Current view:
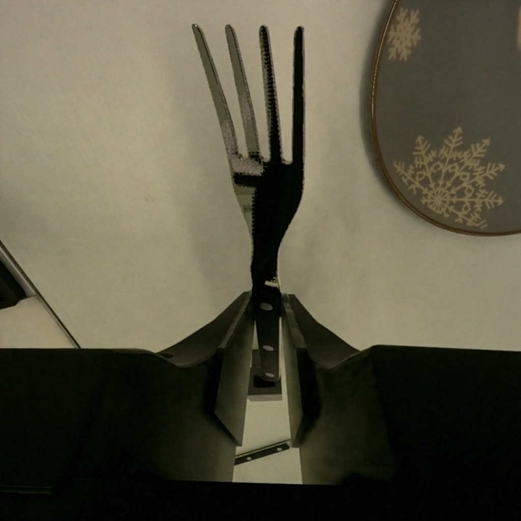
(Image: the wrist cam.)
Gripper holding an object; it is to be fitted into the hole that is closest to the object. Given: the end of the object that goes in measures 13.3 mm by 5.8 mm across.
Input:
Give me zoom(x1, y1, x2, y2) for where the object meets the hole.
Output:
zoom(230, 330, 330, 430)
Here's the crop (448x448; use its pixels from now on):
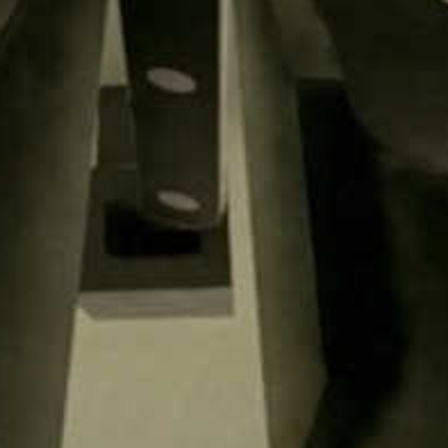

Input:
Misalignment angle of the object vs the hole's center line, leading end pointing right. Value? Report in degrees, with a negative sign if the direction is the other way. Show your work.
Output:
Leading end at x=183, y=209
50 mm back along its center line: x=178, y=86
If it were straight, that would be at x=170, y=150
The difference has a component of 8.6 px right
At about 7.5 px/mm, that's 8.6 / 7.5 = 1.1 mm
Its back end leans asin(1.1 / 50) = 1° that way, so its leading end points left
Answer: -1

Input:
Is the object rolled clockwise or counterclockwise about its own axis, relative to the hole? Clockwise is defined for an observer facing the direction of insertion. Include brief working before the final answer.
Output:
Across its leading end, its midline runs from x=159, y=203 to x=208, y=215
Matched to the hole, that would run from x=158, y=210 to x=209, y=208
So it's rolled about 15° clockwise
Answer: clockwise

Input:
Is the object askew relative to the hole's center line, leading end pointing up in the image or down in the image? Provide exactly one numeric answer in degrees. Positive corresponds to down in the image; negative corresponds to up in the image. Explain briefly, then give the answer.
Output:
Leading end at x=183, y=209
50 mm back along its center line: x=178, y=86
If it were straight, that would be at x=170, y=150
The difference has a component of 65.0 px up in the image
At about 7.74 px/mm, that's 65.0 / 7.74 = 8.4 mm
Its back end leans asin(8.4 / 50) = 10° that way, so its leading end points down in the image
Answer: +10

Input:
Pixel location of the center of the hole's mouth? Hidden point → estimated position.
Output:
x=152, y=226

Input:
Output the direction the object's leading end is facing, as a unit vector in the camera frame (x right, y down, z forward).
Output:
[0.04, 0.63, 0.78]

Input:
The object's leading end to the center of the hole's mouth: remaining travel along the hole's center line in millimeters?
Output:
Can't tell exactly when looking along the axis: probably 0 to 22 mm. A side view would settle it.

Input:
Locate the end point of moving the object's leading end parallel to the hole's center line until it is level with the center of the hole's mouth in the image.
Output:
x=187, y=223

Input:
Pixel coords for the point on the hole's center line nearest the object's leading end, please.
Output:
x=146, y=212

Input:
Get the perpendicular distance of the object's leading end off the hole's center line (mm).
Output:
6.1
